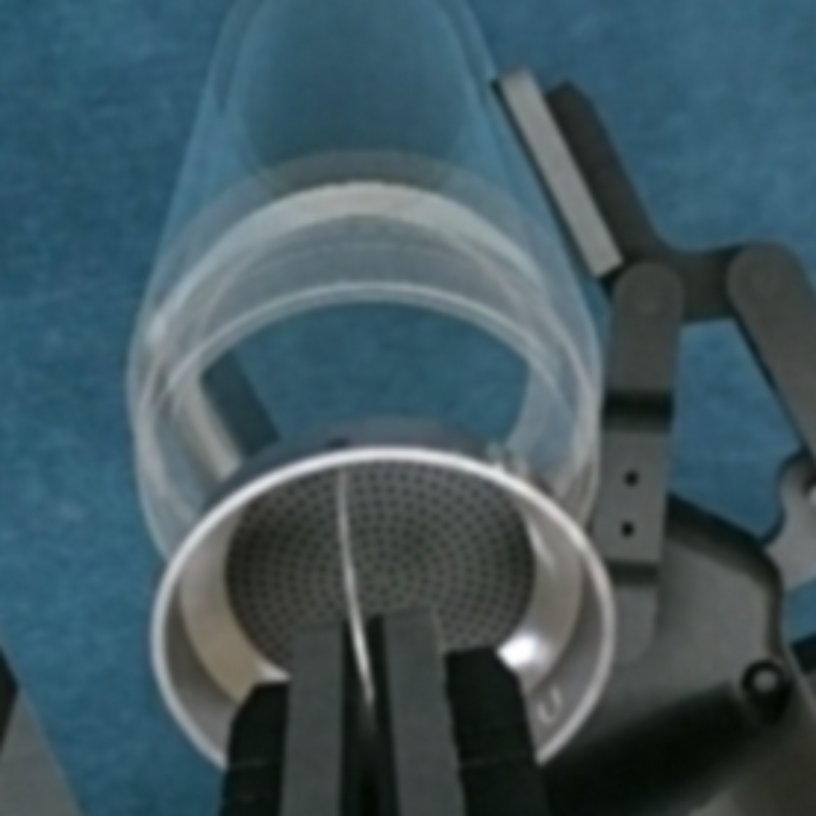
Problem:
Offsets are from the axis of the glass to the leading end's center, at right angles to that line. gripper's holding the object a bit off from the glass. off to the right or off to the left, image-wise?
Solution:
to the right

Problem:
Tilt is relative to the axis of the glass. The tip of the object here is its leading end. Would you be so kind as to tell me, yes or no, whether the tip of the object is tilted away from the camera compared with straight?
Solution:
Yes

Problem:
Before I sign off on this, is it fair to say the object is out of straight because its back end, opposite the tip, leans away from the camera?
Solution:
No
